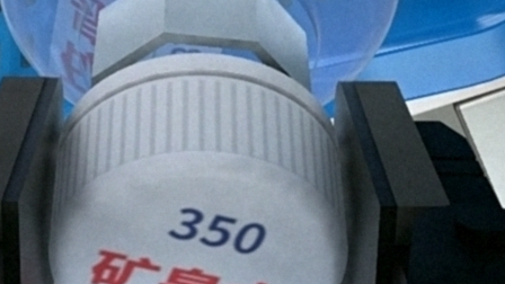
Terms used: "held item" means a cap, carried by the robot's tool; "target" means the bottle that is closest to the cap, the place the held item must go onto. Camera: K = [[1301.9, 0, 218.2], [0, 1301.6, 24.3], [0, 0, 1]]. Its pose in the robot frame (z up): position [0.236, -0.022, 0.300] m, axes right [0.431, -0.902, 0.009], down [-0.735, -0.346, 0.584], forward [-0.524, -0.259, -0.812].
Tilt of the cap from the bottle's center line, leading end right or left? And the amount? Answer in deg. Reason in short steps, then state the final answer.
Leading end at (198, 157)
10 mm back along its center line: (198, 221)
If it were straight, that would be at (198, 217)
The difference has a component of 0.4 px right
At about 8.97 px/mm, that's 0.4 / 8.97 = 0.0 mm
Its back end leans asin(0.0 / 10) = 0° that way
Answer: 0°
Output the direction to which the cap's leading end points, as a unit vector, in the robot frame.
[0.05, 0.03, -1.00]
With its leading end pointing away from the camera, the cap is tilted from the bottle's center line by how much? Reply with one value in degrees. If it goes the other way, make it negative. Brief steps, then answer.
If it were straight, the cap would be seen about 42° from end-on
It's seen about 45° from end-on
Its back end leans 45 - 42 = 3° farther from the camera, so its leading end points closer to the camera
Answer: -3
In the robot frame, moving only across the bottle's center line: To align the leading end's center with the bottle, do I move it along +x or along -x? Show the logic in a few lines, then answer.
Move right ≈ -0.1 mm, along [0.42, -0.91, 0.00]
Move farther from the camera ≈ -3.3 mm, along [-0.91, -0.42, 0.00]
x: -0.1 × 0.42 + -3.3 × -0.91 = 3.0 mm
Answer: +x
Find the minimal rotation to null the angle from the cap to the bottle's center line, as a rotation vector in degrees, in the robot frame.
[-2, 3, 0]
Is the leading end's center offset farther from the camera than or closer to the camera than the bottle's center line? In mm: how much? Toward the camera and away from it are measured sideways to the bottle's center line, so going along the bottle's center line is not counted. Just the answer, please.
3.3 mm farther
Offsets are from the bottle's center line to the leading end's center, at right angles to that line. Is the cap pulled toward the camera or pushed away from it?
pushed
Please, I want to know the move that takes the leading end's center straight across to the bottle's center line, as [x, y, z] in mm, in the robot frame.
[3.0, 1.5, 0.0]
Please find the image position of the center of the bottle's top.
(197, 124)
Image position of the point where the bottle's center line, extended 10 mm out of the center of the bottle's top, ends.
(197, 182)
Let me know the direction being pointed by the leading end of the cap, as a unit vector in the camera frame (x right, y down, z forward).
[-0.01, -0.63, 0.77]
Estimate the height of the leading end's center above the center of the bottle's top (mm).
2.2
